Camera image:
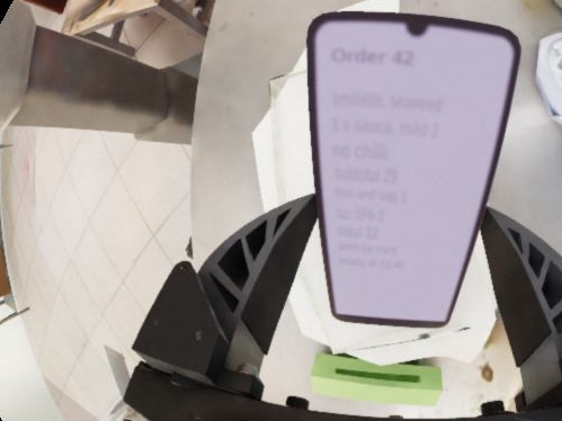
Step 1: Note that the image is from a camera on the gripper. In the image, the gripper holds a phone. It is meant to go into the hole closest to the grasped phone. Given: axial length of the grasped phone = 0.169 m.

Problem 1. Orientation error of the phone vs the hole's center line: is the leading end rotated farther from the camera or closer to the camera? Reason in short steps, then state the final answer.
If it were straight, the phone would be seen about 42° from end-on
It's seen about 33° from end-on
Its back end leans 42 - 33 = 9° closer to the camera, so its leading end points farther from the camera
Answer: Farther
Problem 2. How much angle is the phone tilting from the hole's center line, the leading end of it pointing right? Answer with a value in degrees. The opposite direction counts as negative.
3
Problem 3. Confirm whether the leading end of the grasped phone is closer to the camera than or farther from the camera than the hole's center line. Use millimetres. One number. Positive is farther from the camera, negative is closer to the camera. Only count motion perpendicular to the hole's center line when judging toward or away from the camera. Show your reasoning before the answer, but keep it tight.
Leading end at x=389, y=323, hole at x=378, y=375
Gap along the axis ≈ 87.5 mm
Pushed straight in, it lands at x=376, y=388
Its miss has a component of 12.9 px closer to the camera
Scale that way ≈ 0.96 px/mm
Offset = 12.9 / 0.96 = 13.4 mm
Answer: -13.4
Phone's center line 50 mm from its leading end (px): x=394, y=270
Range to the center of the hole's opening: 27.7 cm
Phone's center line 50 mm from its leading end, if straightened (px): x=401, y=262
